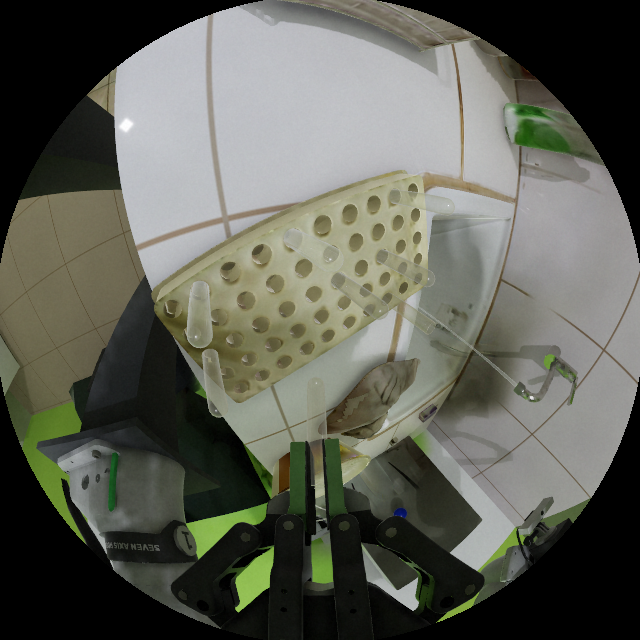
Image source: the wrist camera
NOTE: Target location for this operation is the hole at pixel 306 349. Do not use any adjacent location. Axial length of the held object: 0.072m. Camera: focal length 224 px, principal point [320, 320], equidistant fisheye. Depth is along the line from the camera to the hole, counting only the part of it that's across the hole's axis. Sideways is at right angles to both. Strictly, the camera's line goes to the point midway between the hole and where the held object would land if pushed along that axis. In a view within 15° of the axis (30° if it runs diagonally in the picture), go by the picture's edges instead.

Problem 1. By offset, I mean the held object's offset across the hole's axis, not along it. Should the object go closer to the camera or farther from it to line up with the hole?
Farther

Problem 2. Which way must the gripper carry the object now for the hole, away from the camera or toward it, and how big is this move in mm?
Away from the camera, 7.9 mm.

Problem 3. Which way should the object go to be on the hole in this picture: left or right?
right

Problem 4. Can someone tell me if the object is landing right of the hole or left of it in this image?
It's landing left of it.

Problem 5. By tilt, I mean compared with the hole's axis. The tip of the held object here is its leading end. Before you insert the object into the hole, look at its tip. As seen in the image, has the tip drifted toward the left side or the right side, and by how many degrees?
The right side, 24 degrees
